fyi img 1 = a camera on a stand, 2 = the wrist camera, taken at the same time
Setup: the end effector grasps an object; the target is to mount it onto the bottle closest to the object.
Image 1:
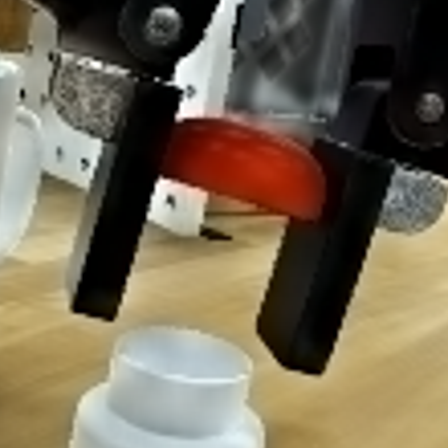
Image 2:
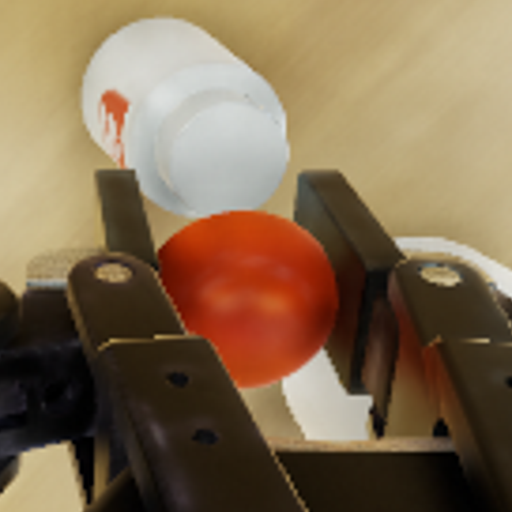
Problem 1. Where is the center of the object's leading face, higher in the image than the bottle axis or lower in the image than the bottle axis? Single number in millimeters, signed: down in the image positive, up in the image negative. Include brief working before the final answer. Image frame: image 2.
Leading end at [234, 289], bottle at [230, 162]
Gap along the axis ≈ 22.4 mm
Pushed straight on, it lands at [192, 235]
Its miss has a component of 71.1 px down in the image
Scale that way ≈ 5.25 px/mm
Offset = 71.1 / 5.25 = 13.5 mm
Answer: 13.5
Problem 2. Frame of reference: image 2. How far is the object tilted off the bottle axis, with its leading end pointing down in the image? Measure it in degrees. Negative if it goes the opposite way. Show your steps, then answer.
Leading end at [234, 289]
10 mm back along its center line: [247, 328]
If it were straight, that would be at [257, 319]
The difference has a component of 8.8 px down in the image
At about 6.02 px/mm, that's 8.8 / 6.02 = 1.5 mm
Its tail end leans asin(1.5 / 10) = 9° that way, so its leading end points up in the image
Answer: -9
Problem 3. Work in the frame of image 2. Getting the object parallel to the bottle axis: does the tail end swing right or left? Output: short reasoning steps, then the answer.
Leading end at [234, 289]
10 mm back along its center line: [247, 328]
If it were straight, that would be at [257, 319]
The difference has a component of 9.3 px left
At about 6.48 px/mm, that's 9.3 / 6.48 = 1.4 mm
Its tail end leans asin(1.4 / 10) = 8° that way, so its leading end points right
Answer: Right
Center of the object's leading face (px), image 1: [230, 197]
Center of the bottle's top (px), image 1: [184, 351]
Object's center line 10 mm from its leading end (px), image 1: [247, 139]
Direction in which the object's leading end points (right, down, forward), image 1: [-0.28, 0.94, 0.20]
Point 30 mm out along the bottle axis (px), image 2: [298, 226]
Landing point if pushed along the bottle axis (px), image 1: [207, 324]
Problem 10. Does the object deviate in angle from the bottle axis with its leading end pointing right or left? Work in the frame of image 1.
Left
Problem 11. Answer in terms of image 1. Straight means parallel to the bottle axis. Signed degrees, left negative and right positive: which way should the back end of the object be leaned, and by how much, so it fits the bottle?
-6°
